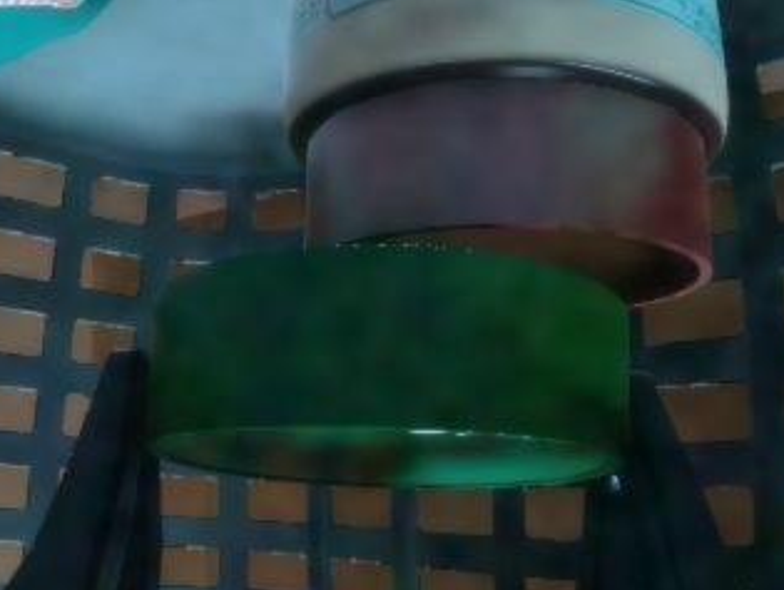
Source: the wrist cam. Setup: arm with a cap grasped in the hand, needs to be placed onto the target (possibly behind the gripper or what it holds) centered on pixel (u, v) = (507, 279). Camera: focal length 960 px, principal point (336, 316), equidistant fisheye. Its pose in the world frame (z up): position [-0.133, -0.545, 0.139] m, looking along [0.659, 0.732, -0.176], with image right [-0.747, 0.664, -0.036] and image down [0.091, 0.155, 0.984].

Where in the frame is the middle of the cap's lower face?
(390, 323)

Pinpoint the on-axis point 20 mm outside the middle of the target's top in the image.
(506, 418)

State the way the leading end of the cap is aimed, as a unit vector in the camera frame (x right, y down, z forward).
[0.04, -0.96, 0.27]

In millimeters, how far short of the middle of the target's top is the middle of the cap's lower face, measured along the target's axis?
6.7 mm

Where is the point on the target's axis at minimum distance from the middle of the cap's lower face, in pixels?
(507, 326)

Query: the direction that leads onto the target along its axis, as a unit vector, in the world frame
[0.00, 0.00, -1.00]

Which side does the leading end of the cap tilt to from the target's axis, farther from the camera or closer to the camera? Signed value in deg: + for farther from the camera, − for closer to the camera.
+5

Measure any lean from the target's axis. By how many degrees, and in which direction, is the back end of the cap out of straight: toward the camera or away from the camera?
5°, toward the camera

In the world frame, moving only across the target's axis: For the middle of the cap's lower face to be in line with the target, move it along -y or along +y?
+y

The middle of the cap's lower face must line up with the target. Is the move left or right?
right

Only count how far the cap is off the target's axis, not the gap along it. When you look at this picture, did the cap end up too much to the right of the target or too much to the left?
left

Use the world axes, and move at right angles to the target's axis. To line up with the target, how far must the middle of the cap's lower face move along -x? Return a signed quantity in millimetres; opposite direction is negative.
+13.2

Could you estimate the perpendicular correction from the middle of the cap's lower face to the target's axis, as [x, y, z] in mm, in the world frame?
[-13.2, 10.3, 0.0]

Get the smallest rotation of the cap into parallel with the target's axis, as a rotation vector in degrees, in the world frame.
[-4, 3, 0]
